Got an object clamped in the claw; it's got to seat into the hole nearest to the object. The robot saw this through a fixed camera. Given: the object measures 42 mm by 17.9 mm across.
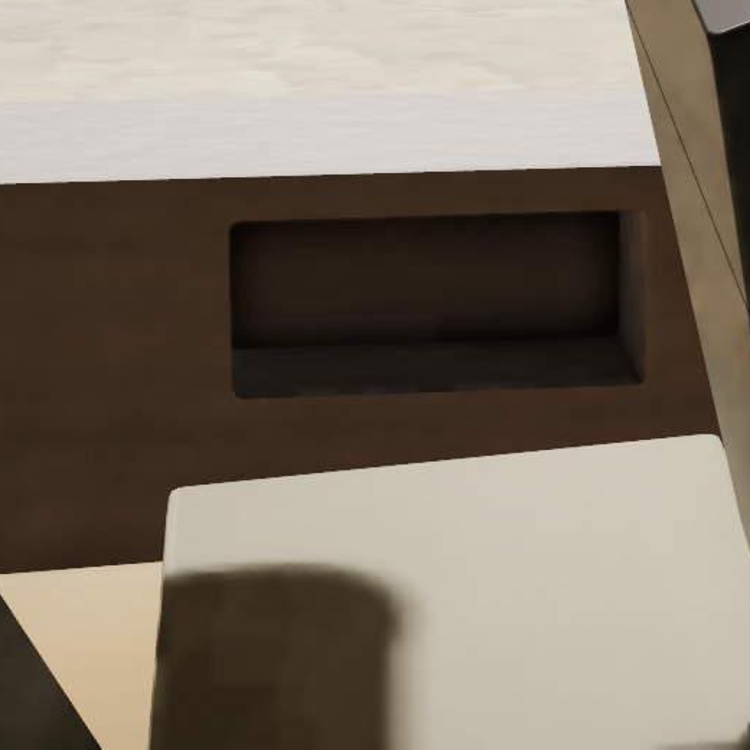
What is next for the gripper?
Swing the object's rear end 4 deg right, pivoting on its leading end. Turn it 5 deg clockwise, as seen from its rear end. Move the object 0.6 cm right and 0.7 cm away from the camera. Then push it straight in.

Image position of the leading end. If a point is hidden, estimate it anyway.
(455, 566)

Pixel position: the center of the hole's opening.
(439, 304)

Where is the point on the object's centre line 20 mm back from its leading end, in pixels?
(468, 669)

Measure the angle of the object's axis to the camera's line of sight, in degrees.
22

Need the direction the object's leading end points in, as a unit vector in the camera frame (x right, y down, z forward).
[-0.08, -0.27, 0.96]

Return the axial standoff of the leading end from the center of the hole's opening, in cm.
9.7

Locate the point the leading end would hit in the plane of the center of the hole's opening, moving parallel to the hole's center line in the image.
(359, 257)
